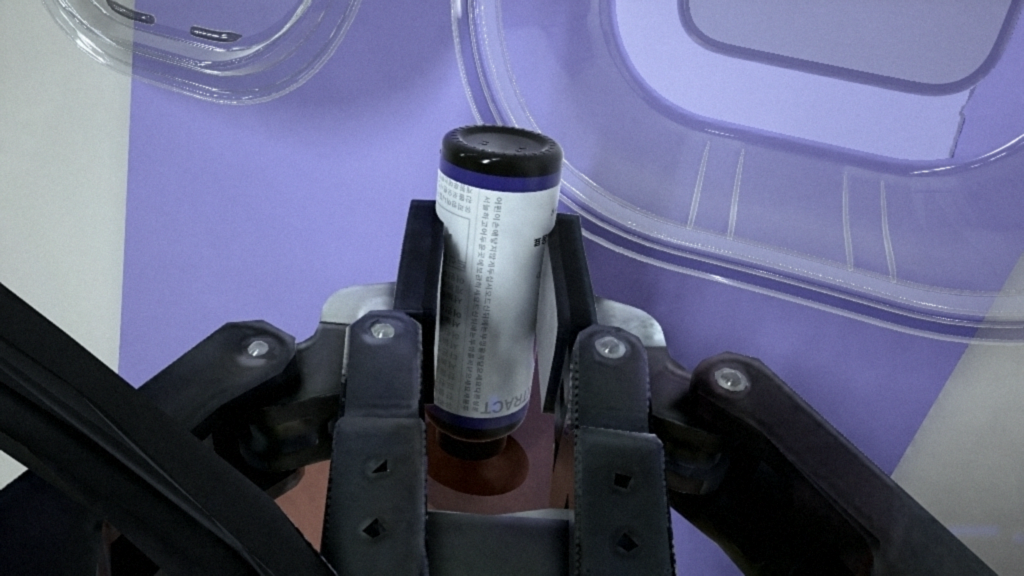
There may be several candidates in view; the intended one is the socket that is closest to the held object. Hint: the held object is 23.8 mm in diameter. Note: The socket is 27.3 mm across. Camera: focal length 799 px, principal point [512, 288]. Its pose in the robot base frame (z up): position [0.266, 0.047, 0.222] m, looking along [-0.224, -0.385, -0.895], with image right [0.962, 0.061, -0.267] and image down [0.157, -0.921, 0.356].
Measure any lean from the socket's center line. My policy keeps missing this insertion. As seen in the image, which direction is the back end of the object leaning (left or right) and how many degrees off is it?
Left, 8 degrees

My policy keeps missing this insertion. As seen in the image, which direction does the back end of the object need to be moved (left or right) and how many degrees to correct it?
Right, 8 degrees

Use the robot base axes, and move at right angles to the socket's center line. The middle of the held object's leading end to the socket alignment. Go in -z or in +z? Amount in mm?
+z, 2.2 mm

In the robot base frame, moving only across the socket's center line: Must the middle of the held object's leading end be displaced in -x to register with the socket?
no

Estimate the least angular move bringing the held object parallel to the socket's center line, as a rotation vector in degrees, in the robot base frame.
[-2, 0, -8]

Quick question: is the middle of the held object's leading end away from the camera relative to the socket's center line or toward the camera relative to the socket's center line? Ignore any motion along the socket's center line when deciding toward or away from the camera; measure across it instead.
away

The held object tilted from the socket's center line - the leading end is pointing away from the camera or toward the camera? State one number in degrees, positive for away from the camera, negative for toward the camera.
1

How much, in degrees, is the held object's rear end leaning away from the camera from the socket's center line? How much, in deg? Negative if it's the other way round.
-1

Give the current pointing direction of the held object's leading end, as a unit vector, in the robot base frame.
[-0.06, -1.00, -0.04]

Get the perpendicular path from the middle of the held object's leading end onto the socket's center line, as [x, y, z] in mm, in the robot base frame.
[1.3, -0.3, 2.2]
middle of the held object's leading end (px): [471, 438]
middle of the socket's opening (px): [471, 453]
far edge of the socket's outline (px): [480, 420]
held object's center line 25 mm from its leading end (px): [481, 343]
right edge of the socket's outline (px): [529, 470]
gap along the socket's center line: 2.4 mm
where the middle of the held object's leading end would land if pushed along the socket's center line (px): [468, 446]
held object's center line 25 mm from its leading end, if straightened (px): [498, 346]
